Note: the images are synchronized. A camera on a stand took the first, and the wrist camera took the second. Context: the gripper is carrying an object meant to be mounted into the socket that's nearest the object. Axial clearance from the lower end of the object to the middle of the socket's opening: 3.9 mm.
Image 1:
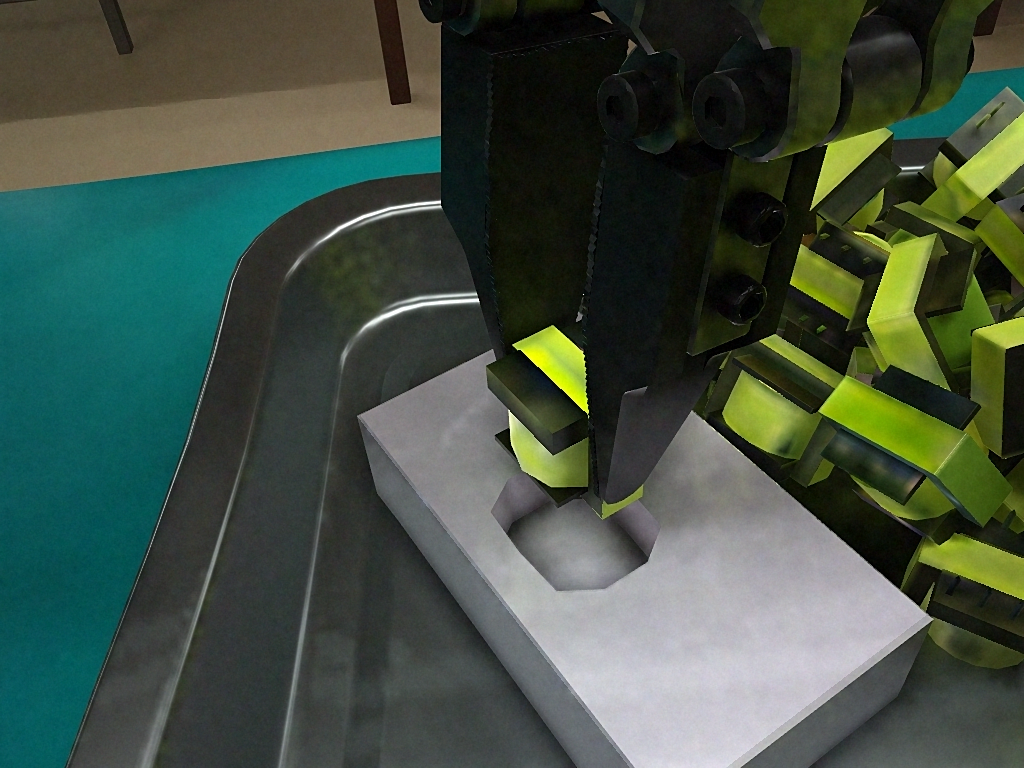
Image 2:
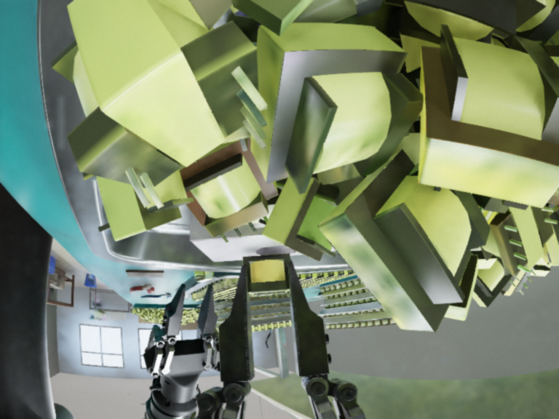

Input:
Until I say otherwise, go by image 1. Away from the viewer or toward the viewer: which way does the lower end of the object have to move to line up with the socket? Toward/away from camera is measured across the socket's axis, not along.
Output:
Toward

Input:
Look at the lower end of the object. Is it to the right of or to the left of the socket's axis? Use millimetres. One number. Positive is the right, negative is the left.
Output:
0.2

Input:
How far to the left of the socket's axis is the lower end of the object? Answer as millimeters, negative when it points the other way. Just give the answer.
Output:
-0.2

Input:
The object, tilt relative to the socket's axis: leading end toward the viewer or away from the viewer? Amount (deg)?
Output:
1° toward
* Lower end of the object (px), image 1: (574, 458)
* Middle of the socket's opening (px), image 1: (574, 518)
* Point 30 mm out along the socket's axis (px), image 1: (571, 380)
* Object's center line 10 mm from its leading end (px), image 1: (574, 414)
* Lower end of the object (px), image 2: (266, 256)
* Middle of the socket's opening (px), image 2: (279, 250)
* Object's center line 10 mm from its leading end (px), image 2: (267, 275)
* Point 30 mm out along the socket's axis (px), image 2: (284, 305)
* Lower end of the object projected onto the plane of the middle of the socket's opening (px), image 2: (265, 249)
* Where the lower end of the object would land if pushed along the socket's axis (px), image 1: (575, 474)

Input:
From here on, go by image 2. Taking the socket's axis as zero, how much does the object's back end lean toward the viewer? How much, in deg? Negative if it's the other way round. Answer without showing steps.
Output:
1
